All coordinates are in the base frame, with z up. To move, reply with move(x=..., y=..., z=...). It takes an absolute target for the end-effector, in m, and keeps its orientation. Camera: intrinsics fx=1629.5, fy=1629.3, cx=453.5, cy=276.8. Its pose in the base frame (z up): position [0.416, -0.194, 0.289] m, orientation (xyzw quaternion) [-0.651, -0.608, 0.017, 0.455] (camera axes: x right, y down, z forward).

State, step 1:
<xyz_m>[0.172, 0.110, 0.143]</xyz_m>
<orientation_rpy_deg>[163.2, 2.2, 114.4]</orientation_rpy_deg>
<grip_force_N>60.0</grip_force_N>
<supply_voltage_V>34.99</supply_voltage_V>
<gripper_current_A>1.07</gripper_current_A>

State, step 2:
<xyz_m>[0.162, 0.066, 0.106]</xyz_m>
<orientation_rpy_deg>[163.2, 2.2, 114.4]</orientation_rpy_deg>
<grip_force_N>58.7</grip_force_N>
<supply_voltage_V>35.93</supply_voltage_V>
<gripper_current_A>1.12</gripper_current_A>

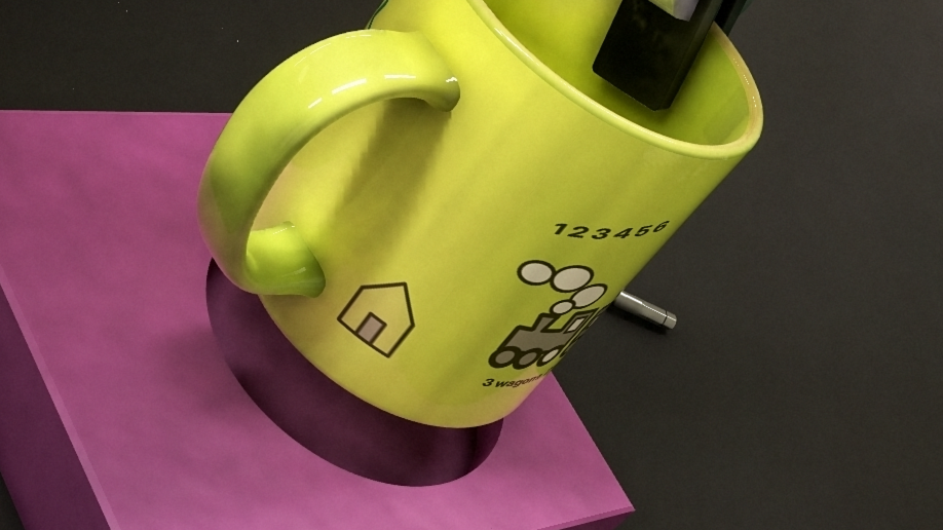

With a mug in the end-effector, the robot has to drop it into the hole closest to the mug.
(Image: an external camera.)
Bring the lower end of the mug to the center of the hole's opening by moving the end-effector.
move(x=0.170, y=0.060, z=0.098)

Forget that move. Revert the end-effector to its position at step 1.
move(x=0.172, y=0.110, z=0.143)
